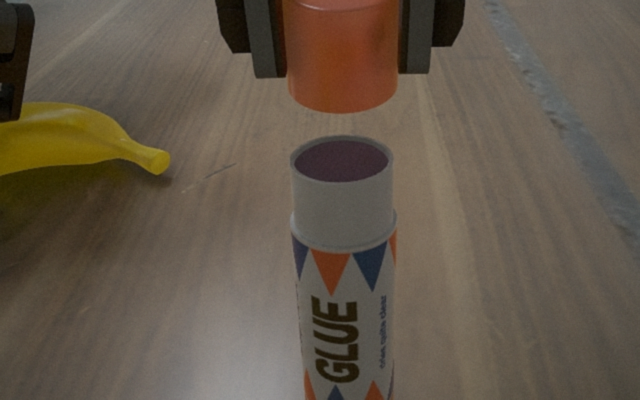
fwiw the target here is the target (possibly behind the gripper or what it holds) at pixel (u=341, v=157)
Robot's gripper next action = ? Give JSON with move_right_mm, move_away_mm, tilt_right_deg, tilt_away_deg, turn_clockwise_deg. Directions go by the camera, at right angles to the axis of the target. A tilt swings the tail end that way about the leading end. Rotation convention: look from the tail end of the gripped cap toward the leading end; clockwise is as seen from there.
{"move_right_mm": -0.9, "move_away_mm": -15.8, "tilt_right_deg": 0, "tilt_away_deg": 8, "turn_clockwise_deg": 0}
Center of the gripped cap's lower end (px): (342, 84)
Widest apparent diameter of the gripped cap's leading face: 110 px
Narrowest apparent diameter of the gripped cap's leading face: 56 px
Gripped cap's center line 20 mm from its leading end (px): (340, 7)
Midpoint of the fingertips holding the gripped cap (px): (341, 32)
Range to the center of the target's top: 15.5 cm
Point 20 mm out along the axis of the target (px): (338, 77)
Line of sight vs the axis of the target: 62°
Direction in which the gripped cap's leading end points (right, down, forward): [0.05, 0.76, 0.65]

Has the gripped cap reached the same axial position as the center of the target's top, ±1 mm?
No
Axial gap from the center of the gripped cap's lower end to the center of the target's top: 12.0 mm
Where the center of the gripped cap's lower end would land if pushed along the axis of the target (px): (343, 127)
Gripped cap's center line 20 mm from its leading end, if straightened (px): (340, 2)
